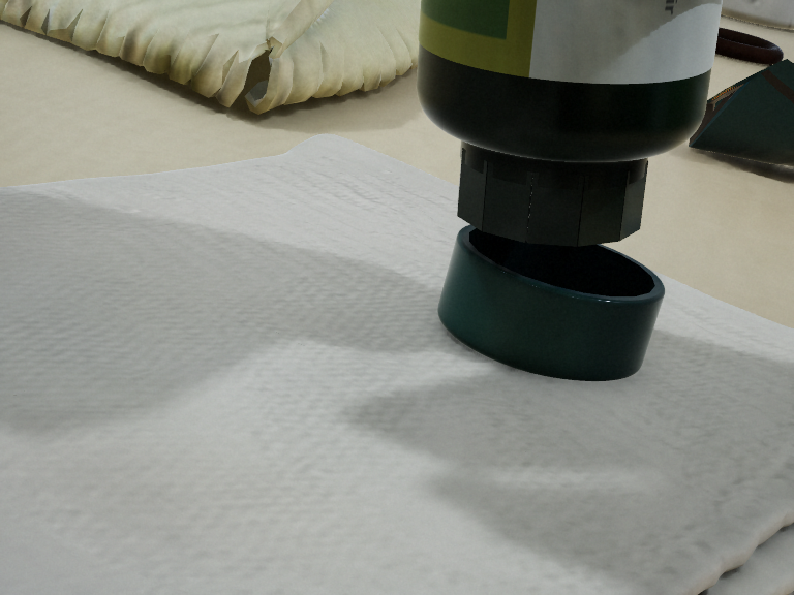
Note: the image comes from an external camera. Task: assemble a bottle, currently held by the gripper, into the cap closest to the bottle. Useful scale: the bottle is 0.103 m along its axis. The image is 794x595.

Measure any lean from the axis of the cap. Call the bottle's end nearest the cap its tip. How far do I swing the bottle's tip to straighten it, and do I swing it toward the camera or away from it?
3°, toward the camera
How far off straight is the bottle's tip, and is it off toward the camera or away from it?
3°, away from the camera
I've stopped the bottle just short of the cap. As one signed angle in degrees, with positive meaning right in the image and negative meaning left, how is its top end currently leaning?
-10°
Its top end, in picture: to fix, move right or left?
right
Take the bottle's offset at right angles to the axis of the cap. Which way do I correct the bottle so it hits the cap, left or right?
right
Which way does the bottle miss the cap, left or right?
left
